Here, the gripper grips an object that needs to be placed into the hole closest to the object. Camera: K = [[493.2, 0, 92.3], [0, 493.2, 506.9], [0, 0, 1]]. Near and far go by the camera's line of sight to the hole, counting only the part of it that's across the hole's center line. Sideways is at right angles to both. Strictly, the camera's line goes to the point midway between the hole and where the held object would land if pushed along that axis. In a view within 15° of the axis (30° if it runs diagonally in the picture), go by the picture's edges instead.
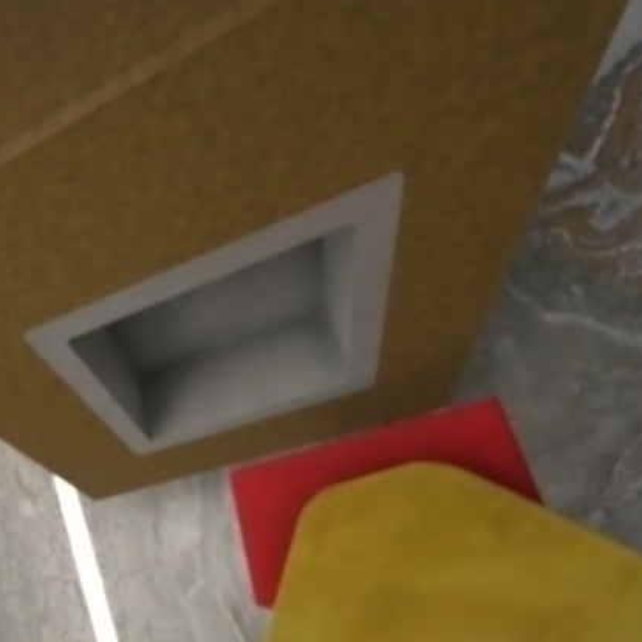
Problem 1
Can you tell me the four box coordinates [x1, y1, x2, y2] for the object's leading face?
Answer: [226, 393, 499, 521]
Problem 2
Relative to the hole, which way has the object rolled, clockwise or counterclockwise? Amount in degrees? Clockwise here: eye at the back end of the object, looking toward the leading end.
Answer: 5° counterclockwise
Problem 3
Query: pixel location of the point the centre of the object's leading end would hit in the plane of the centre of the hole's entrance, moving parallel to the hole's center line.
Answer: (325, 380)
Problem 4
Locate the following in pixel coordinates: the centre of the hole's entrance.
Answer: (223, 364)
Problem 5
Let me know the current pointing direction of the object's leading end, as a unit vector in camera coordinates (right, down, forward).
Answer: [-0.09, -0.94, 0.34]
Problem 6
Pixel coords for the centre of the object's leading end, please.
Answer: (355, 474)
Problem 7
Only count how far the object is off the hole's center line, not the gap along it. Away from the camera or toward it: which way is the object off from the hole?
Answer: away
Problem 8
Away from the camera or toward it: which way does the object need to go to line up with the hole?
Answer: toward
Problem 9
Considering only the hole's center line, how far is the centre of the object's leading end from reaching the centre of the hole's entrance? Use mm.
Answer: 17 mm
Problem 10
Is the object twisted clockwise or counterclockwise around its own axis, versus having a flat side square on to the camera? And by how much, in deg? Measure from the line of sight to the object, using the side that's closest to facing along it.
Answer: 1° clockwise
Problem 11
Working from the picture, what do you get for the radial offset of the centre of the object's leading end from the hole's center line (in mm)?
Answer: 20
